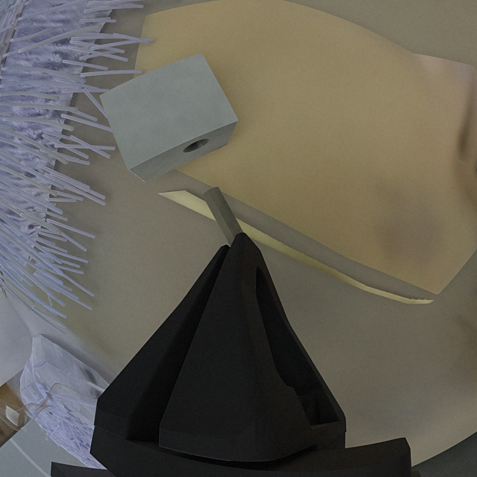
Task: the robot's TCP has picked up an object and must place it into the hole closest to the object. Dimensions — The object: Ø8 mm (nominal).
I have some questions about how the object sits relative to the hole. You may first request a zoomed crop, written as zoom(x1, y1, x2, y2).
zoom(110, 100, 270, 260)
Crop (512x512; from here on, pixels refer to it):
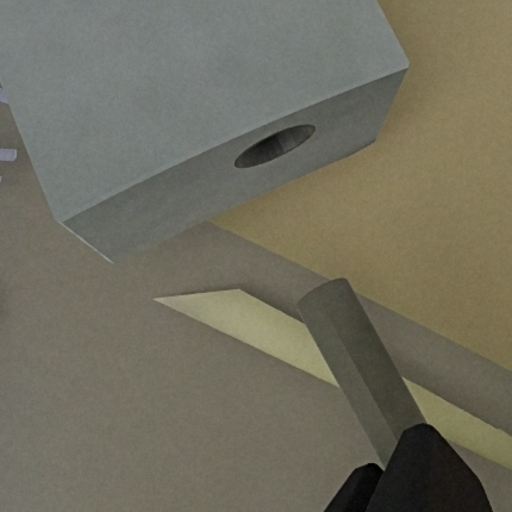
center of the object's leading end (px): [320, 291]
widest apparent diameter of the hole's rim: 77 px
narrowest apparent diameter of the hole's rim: 20 px
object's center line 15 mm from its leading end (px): [373, 387]
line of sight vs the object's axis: 77 degrees
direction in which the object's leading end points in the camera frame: [-0.49, -0.87, 0.01]
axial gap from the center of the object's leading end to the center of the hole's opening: 21 mm
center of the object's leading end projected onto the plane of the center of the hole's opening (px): [257, 158]
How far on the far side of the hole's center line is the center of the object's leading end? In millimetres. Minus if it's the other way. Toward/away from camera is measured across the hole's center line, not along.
2
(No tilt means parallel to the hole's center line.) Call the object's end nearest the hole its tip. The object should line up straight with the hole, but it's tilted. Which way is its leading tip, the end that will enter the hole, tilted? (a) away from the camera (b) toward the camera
a
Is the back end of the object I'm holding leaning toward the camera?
Yes.
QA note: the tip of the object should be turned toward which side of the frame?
Right
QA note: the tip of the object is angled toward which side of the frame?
Left
